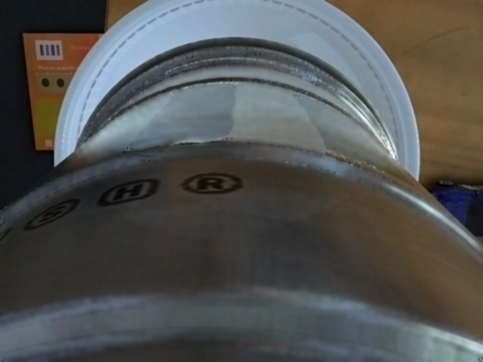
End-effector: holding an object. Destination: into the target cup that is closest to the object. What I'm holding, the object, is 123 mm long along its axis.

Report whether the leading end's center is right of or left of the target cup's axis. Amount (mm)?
Right, 0.6 mm
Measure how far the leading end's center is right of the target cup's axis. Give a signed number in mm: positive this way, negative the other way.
0.6
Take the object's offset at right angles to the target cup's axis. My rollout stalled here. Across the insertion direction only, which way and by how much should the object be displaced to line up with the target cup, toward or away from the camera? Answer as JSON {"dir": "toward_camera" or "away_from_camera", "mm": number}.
{"dir": "toward_camera", "mm": 6.2}
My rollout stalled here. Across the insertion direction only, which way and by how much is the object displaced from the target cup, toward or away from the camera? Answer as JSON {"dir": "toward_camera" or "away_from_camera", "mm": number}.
{"dir": "away_from_camera", "mm": 6.2}
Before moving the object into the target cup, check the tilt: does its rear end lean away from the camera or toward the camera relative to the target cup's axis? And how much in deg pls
0°
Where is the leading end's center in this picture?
[235, 210]
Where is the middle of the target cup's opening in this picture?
[236, 174]
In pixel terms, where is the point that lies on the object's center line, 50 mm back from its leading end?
[231, 296]
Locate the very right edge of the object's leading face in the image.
[401, 221]
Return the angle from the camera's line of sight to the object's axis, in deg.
19°
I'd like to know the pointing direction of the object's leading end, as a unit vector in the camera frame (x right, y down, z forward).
[0.01, -0.27, 0.96]
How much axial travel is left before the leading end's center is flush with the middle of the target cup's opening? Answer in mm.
Unclear from nearly end-on: about 5 to 21 mm. A look from the side would settle it.
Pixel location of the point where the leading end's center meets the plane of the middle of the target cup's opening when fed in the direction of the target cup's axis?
[236, 193]
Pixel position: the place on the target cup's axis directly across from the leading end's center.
[235, 189]
